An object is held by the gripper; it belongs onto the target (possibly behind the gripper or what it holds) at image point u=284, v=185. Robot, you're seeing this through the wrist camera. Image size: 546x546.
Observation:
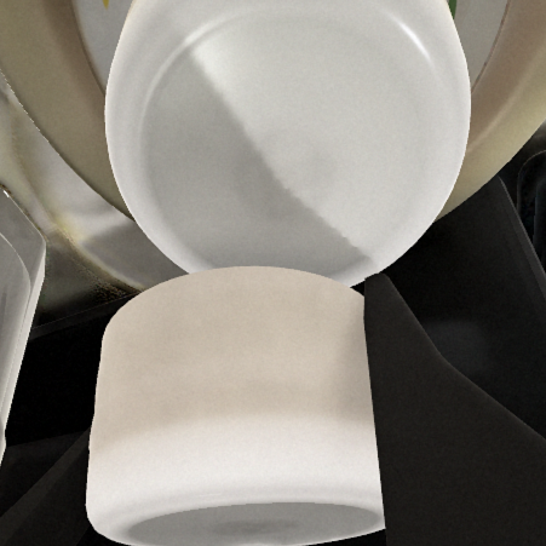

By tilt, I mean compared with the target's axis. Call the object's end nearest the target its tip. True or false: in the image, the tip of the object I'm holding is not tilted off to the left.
False
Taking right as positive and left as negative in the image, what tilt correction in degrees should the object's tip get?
4.9°
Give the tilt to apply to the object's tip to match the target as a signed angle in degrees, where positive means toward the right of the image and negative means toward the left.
+4.9°
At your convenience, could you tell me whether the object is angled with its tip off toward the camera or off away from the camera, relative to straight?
Toward
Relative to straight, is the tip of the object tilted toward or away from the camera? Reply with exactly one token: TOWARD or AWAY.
TOWARD
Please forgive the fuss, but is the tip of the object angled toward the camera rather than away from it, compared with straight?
Yes
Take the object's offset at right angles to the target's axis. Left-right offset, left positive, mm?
5.2 mm
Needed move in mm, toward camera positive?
31.6 mm
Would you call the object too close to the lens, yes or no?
No
